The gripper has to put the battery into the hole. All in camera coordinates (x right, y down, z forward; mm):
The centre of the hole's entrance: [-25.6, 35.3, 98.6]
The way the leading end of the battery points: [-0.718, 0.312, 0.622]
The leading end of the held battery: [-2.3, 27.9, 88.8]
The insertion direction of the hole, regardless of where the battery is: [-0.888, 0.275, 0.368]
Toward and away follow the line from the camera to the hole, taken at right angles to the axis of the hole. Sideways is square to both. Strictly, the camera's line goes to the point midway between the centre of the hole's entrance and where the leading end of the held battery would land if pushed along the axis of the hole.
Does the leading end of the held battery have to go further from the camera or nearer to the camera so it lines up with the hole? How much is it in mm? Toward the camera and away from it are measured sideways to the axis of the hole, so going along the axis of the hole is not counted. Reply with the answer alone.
0 mm
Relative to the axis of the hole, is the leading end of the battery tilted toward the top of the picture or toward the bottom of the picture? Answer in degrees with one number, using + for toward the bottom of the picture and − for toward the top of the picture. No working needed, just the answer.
-1
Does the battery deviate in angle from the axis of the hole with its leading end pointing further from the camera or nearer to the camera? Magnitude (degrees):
18 degrees further
